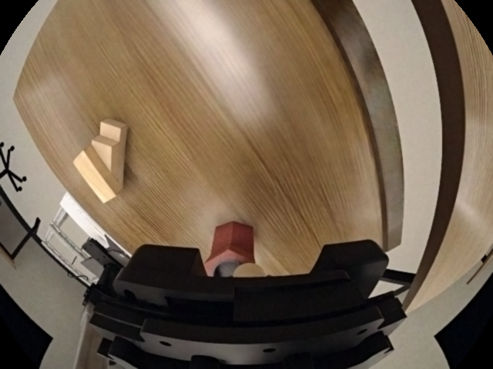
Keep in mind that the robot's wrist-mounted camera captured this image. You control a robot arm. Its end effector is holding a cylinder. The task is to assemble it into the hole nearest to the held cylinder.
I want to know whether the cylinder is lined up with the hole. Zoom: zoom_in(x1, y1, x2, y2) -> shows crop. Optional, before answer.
zoom_in(180, 200, 310, 330)
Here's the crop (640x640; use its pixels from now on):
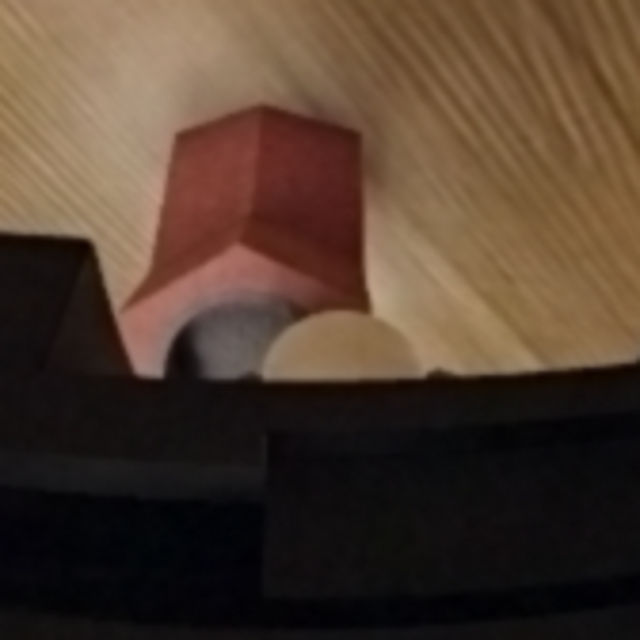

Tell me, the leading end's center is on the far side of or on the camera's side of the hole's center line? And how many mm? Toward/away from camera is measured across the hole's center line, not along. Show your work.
Leading end at (342, 381), hole at (248, 380)
Gap along the axis ≈ 12.5 mm
Pushed straight in, it lands at (340, 360)
Its miss has a component of 26.0 px towards the camera
Scale that way ≈ 4.68 px/mm
Offset = 26.0 / 4.68 = 5.6 mm
Answer: 5.6 mm to the camera's side
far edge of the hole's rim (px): (244, 454)
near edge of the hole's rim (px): (252, 300)
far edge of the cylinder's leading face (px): (336, 448)
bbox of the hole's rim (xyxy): [164, 300, 332, 454]
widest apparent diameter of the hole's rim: 170 px
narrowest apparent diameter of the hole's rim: 151 px
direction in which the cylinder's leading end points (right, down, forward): [-0.02, 0.00, 1.00]
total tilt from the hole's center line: 8°
